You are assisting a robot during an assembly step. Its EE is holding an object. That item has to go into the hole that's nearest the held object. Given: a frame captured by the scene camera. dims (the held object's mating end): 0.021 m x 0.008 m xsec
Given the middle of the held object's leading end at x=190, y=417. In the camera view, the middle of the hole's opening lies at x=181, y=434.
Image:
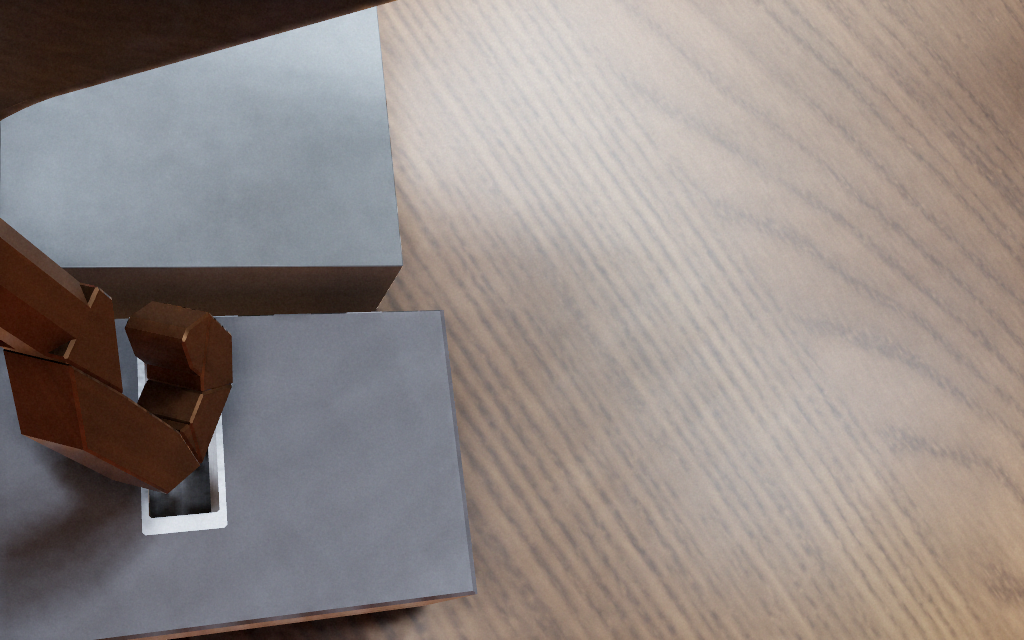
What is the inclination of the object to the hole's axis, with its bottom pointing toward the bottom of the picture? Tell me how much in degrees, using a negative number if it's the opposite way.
4.4
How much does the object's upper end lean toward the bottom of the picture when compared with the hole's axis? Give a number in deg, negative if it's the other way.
-4.4
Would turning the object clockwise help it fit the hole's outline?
No.
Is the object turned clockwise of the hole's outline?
Yes.
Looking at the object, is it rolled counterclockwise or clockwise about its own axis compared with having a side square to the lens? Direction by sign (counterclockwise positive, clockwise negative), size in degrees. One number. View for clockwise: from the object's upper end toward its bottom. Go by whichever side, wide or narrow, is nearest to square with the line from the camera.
19.4
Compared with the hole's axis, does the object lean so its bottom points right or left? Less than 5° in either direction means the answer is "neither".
right
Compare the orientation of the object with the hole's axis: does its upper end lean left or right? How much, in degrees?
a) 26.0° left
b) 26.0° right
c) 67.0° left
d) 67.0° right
a
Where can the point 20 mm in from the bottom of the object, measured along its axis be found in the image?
x=112, y=361
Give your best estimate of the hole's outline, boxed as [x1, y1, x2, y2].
[144, 355, 219, 518]
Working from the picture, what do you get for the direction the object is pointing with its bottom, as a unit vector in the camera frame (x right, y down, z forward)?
[0.13, 0.39, 0.91]
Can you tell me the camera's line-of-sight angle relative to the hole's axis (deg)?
11.8
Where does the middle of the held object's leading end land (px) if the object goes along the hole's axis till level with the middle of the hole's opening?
x=188, y=434
